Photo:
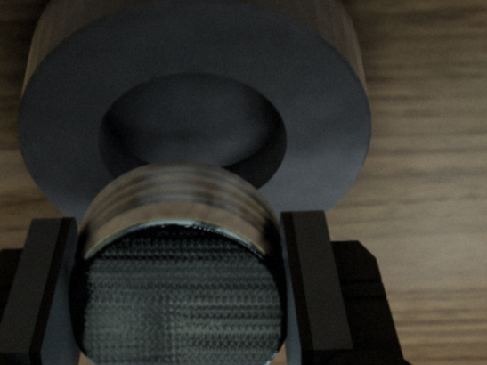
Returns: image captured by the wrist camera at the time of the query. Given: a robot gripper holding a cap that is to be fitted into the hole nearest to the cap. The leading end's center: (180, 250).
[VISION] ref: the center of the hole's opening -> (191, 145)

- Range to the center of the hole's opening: 19.7 cm
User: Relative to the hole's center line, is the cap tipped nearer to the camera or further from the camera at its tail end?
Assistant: Nearer
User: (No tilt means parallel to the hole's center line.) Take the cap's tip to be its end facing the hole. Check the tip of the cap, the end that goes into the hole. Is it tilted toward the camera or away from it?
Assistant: Away from it
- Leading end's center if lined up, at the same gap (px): (190, 268)
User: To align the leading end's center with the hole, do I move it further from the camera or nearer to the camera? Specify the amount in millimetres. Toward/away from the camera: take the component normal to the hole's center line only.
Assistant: Further, 5.0 mm
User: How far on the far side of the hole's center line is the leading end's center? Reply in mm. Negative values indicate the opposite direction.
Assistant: -5.0
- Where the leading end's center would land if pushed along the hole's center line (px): (182, 126)
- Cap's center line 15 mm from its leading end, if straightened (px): (178, 321)
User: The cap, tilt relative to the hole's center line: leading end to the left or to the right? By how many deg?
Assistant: Right, 0.7°
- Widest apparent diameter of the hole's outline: 189 px
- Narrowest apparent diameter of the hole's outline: 136 px
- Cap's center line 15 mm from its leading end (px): (177, 302)
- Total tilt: 15.9°
